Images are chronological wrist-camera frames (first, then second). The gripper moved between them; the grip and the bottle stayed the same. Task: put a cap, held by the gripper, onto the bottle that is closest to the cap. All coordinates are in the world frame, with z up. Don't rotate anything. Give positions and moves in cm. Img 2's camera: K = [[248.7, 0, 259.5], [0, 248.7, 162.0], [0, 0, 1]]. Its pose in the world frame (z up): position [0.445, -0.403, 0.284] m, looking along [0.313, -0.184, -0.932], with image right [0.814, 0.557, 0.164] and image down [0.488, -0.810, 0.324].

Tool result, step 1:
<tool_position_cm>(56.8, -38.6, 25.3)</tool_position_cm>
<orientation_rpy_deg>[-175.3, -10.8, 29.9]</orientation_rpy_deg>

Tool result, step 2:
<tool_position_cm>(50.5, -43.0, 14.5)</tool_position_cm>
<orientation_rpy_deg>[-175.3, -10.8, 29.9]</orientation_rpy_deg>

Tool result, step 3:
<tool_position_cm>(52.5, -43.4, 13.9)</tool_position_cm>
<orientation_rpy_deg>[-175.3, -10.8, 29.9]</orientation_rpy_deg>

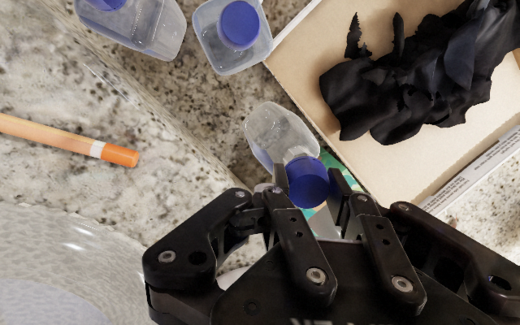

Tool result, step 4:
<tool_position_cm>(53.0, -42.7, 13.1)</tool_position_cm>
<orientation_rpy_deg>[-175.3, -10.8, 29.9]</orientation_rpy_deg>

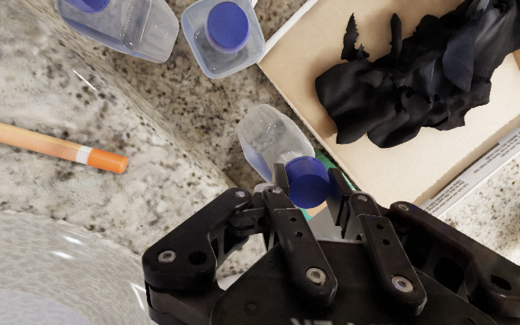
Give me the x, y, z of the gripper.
(53.0, -42.7, 13.1)
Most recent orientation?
[-175.3, -10.8, 29.9]
